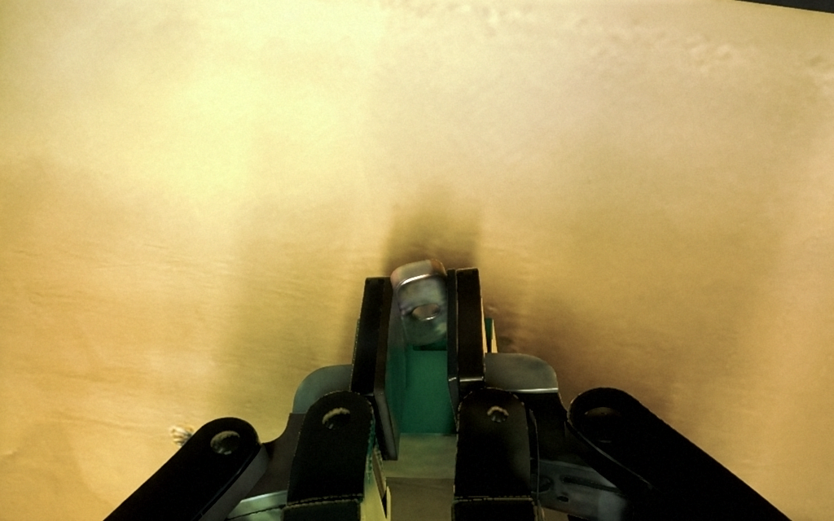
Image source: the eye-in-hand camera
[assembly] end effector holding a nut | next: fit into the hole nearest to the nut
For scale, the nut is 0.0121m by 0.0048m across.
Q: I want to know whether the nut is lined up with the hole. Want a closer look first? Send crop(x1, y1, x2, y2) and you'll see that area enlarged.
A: crop(380, 250, 500, 370)
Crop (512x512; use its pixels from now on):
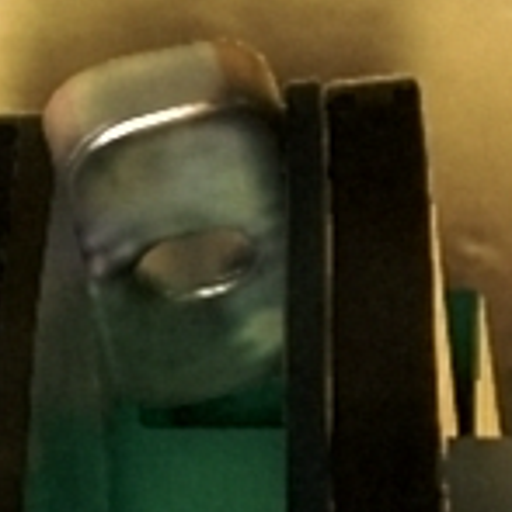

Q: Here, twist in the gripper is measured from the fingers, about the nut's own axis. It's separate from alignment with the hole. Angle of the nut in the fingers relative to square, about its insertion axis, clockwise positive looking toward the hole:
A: -12°

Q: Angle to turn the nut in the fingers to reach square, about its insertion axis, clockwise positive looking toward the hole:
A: +12°

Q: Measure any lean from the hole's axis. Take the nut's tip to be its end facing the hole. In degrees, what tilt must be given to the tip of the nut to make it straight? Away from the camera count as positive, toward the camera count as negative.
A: +4°

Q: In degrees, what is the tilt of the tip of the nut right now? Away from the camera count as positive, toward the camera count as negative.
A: -4°

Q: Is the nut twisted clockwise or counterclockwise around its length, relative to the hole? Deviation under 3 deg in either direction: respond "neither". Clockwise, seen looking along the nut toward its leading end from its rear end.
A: counterclockwise

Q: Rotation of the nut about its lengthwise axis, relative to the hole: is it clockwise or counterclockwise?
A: counterclockwise

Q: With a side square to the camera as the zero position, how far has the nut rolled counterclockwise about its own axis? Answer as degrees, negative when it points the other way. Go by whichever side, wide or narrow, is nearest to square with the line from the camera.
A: 4

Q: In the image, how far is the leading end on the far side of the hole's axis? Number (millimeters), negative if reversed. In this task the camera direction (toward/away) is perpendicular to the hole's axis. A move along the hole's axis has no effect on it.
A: -0.2

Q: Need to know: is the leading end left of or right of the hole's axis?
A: left

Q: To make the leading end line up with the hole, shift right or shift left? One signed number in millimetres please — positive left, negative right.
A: -2.2

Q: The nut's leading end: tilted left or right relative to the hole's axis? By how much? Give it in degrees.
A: 2 deg left

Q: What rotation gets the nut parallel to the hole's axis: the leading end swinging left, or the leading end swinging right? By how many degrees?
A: 2 deg right

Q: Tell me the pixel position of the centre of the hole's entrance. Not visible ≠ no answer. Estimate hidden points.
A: x=257, y=381

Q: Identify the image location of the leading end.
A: x=212, y=365

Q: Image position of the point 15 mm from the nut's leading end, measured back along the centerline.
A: x=180, y=207

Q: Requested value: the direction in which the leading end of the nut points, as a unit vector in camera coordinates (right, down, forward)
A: [0.12, 0.63, 0.77]

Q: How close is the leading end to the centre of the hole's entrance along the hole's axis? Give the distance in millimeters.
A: 3.5 mm

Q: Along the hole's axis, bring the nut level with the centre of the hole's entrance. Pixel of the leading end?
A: x=220, y=394

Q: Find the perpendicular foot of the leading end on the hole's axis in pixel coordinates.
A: x=249, y=352

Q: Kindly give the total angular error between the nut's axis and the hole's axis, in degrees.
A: 5
